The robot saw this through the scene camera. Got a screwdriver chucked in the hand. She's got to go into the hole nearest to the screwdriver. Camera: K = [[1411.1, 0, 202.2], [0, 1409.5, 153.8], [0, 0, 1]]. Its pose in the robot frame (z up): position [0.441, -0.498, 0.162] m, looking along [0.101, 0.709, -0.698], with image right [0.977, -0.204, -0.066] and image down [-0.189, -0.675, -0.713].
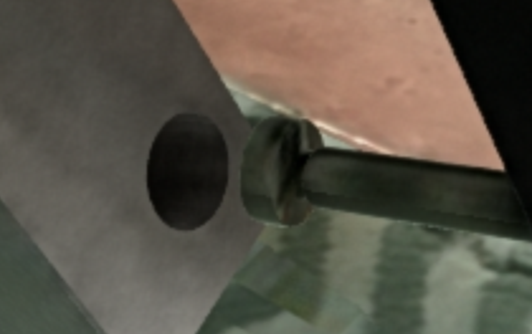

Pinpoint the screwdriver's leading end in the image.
(261, 168)
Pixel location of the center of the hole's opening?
(189, 171)
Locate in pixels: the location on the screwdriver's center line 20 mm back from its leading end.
(461, 198)
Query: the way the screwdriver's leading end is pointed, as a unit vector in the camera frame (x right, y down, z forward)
[-0.83, -0.12, 0.55]
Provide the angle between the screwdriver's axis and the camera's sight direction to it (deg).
59°
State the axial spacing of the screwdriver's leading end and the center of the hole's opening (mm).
6.9 mm
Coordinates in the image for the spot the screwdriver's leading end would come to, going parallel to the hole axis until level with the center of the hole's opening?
(206, 163)
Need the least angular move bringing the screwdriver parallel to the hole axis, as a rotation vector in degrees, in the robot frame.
[-5, -7, -5]
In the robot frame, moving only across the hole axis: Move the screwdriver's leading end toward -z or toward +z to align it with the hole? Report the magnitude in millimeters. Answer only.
+z, 0.8 mm
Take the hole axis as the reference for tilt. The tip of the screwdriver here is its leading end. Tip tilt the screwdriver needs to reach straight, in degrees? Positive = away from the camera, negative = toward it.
+9°
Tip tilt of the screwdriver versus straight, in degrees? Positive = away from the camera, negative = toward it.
-9°
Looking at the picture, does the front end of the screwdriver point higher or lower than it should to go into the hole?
higher
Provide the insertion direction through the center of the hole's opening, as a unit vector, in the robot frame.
[-0.64, 0.67, -0.38]
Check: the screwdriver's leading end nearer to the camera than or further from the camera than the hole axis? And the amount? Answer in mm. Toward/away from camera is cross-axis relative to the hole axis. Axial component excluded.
Further, 2.4 mm
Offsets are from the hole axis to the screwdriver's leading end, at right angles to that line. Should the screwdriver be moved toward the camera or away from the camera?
toward the camera
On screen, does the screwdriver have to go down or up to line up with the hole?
Down
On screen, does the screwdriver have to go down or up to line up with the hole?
Down
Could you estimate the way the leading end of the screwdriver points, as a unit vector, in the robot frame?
[-0.73, 0.64, -0.24]
